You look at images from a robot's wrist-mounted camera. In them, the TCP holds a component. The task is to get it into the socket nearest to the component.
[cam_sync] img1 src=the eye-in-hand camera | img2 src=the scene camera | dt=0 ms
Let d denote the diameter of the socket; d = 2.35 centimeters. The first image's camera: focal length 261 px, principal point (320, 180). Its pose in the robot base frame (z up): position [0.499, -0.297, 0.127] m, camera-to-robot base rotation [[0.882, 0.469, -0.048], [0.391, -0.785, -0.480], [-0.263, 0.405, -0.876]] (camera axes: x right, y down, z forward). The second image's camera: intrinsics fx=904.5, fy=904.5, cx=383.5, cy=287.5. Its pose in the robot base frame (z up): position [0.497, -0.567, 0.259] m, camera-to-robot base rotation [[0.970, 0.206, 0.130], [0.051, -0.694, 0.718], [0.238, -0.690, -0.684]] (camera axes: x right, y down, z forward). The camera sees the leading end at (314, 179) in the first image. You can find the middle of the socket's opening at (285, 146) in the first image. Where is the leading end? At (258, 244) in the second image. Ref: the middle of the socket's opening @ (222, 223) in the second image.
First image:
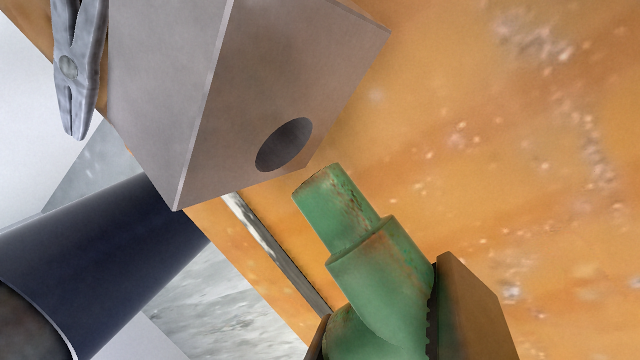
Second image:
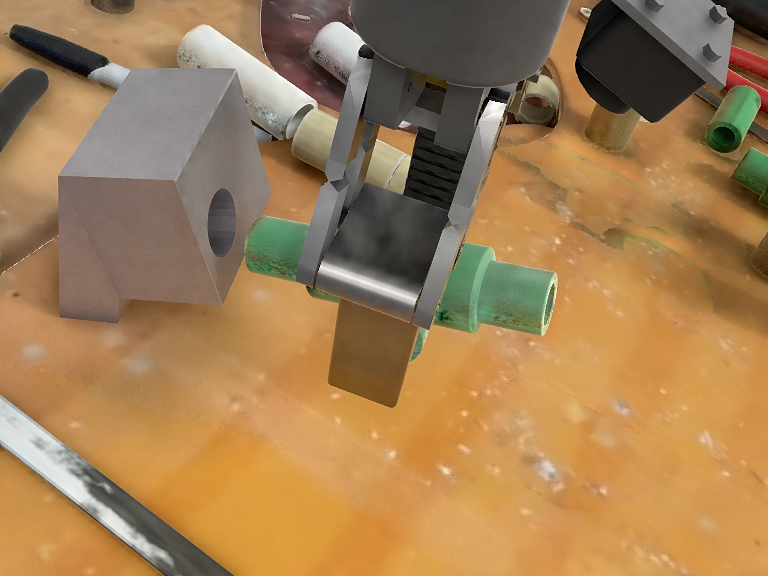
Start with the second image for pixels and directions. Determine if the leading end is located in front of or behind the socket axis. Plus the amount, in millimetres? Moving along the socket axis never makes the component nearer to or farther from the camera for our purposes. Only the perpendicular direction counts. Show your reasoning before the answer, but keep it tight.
The second image: leading end at (258, 244), socket at (222, 223)
The first image: leading end at (314, 179), socket at (285, 146)
Let g be the gap along the axis, d the offset away from the second image's camera, and s the offset downward in the second image
s ≈ 6.5 mm
In the second image it looks 12.2 mm out along the axis: 0.91 g + 0.41 d = 12.2
In the first image it looks -0.4 mm across the axis (right is positive): 0.99 d - 0.14 s = -0.4
Solving: g = 13.2 mm, d = 0.5 mm
Answer: behind, 0.5 mm
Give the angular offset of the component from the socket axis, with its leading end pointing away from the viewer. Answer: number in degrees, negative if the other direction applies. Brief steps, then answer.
Leading end at (258, 244)
50 mm back along its center line: (396, 271)
If it were straight, that would be at (402, 252)
The difference has a component of 3.3 px toward the viewer
At about 0.69 px/mm, that's 3.3 / 0.69 = 4.8 mm
Its tail end leans asin(4.8 / 50) = 6° that way, so its leading end points away from the viewer
Answer: 6
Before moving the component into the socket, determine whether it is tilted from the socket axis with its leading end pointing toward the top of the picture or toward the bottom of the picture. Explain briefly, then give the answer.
Leading end at (258, 244)
50 mm back along its center line: (396, 271)
If it were straight, that would be at (402, 252)
The difference has a component of 19.2 px toward the bottom of the picture
At about 3.1 px/mm, that's 19.2 / 3.1 = 6.2 mm
Its tail end leans asin(6.2 / 50) = 7° that way, so its leading end points toward the top of the picture
Answer: up
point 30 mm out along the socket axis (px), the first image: (348, 213)
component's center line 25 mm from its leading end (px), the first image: (360, 240)
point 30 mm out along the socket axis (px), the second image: (306, 227)
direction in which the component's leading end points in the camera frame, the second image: [-0.93, -0.19, 0.32]
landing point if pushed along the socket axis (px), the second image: (222, 242)
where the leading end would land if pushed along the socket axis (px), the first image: (290, 153)
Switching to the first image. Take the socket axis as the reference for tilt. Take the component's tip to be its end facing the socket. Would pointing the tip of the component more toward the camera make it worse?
Yes
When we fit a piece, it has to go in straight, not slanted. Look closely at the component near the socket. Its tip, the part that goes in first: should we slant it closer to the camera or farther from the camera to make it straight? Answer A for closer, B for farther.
B
